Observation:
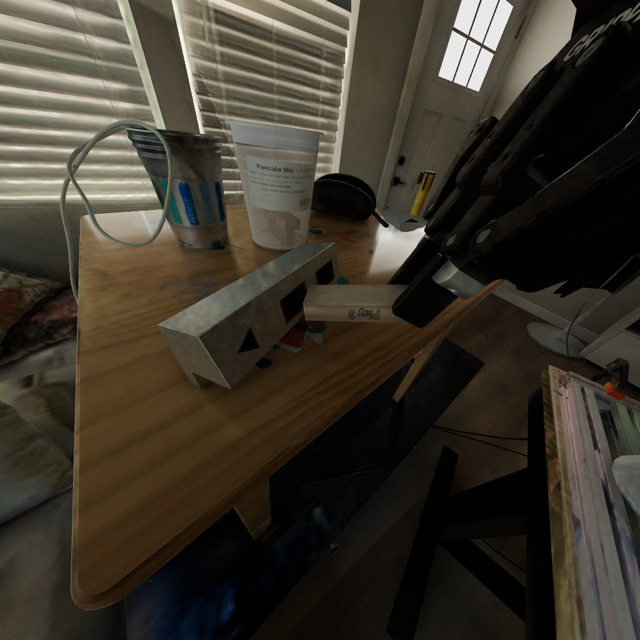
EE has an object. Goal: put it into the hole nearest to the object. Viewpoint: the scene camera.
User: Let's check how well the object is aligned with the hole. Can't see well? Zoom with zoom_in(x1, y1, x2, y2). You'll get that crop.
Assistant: zoom_in(240, 220, 410, 390)
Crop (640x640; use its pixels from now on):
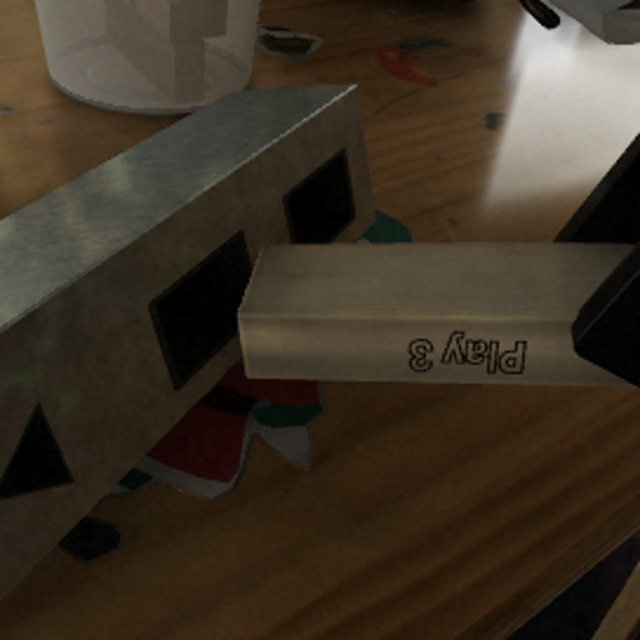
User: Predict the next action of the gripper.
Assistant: Tilt the object's back end 5 degrees toward the bottom of the picture and 21 degrees toward the viewer, pivoting on its leading end. Twist it 2 degrees clockwise, as seen from its back end. Then slide it straight in.
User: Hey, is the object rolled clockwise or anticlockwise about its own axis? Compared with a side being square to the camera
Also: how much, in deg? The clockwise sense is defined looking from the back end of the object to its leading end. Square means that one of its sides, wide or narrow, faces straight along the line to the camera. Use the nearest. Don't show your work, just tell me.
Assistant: anticlockwise, 33 degrees
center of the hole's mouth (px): [210, 307]
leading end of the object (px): [254, 308]
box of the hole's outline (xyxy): [155, 237, 256, 382]
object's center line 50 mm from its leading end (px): [539, 311]
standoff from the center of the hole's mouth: 9.3 mm
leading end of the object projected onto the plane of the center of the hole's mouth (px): [212, 304]
